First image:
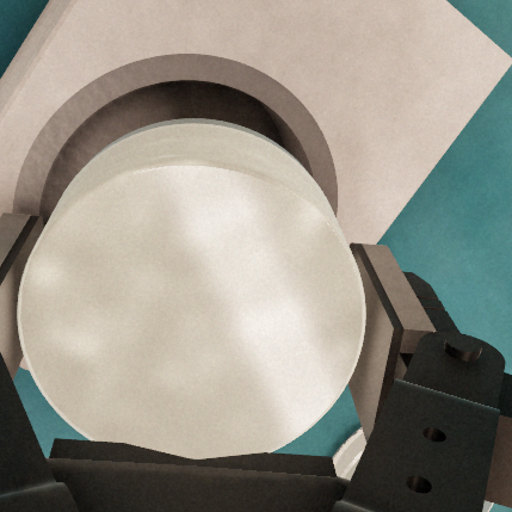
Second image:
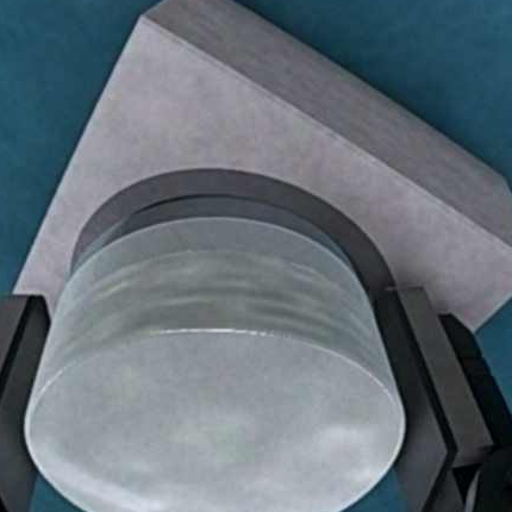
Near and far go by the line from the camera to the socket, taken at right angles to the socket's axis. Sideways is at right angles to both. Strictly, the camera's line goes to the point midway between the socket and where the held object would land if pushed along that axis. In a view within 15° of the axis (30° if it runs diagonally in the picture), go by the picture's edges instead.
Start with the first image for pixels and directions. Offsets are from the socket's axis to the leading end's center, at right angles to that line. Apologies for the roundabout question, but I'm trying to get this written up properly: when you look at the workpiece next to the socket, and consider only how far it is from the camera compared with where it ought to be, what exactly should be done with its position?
Move it closer to the camera

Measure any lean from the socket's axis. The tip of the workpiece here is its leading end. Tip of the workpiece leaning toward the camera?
No

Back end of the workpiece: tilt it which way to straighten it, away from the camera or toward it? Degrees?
Away from the camera, 7°

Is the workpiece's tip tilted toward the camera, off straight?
No.

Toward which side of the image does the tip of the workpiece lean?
Right
